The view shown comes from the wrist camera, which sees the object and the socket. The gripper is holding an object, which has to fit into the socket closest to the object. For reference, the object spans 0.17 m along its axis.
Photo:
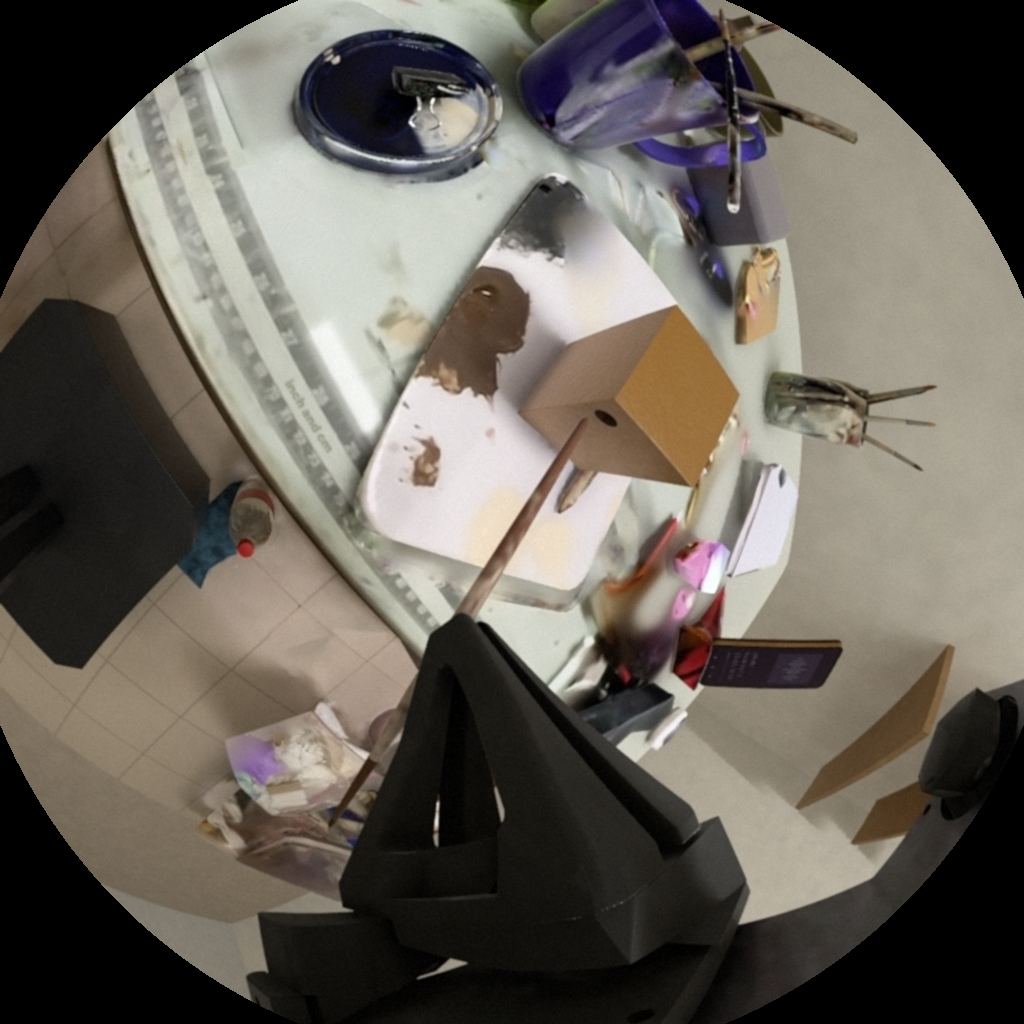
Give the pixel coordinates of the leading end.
[586, 418]
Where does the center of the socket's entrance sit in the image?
[605, 418]
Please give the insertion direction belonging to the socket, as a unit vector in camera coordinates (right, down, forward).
[0.57, -0.82, 0.07]
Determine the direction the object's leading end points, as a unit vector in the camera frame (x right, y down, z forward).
[0.53, -0.84, 0.13]
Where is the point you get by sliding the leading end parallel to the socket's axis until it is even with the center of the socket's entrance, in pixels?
[592, 409]
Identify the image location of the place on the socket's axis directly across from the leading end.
[599, 427]
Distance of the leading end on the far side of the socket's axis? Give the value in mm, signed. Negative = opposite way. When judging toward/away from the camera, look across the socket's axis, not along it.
0.3
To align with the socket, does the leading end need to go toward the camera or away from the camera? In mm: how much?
Toward, 0.3 mm
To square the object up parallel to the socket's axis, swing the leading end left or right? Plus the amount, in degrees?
Right, 3 deg
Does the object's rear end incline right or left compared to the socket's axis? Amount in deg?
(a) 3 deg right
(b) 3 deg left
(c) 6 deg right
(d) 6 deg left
a
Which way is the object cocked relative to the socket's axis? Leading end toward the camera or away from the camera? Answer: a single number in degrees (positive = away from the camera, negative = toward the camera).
3
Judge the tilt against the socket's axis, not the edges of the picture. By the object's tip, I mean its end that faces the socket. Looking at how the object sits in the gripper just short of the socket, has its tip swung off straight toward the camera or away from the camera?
Its tip has swung 3° away from the camera.
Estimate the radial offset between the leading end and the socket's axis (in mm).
5.0 mm
